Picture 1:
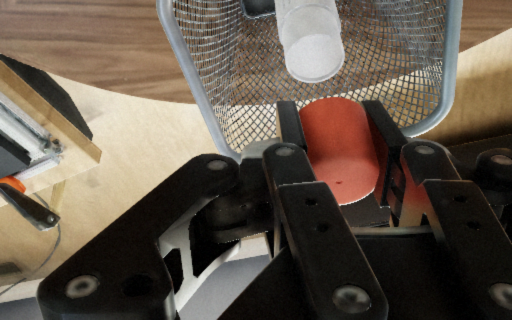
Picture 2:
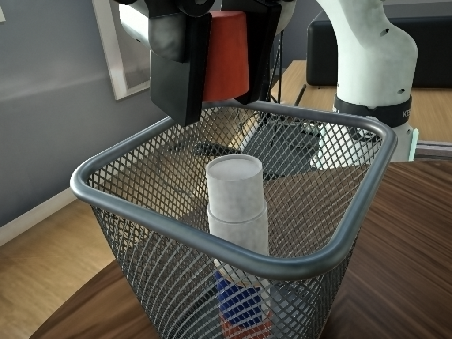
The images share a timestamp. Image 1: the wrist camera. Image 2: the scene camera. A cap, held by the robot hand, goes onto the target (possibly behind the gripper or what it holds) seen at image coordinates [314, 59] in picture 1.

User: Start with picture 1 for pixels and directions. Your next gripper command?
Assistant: Shift the cap 0.006 m towards the camera. Then slide it straight on.

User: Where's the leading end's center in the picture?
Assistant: (329, 125)

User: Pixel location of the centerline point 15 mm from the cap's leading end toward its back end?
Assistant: (334, 156)

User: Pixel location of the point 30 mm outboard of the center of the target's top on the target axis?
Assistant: (325, 111)

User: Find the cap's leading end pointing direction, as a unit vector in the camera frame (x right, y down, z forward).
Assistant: [-0.02, -0.74, 0.67]

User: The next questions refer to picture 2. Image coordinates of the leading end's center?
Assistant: (213, 90)

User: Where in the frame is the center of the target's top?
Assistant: (233, 166)

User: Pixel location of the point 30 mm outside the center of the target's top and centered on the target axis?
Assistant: (227, 93)

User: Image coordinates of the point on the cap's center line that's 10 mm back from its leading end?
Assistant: (210, 63)

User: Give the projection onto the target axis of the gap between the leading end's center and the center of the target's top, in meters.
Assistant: 0.031

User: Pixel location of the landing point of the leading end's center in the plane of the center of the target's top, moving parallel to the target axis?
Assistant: (220, 164)

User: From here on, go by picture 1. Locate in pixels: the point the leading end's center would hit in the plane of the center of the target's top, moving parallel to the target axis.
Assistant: (318, 71)

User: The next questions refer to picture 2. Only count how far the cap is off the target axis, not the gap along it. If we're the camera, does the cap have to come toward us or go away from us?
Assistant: toward us

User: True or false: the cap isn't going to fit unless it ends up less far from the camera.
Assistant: True
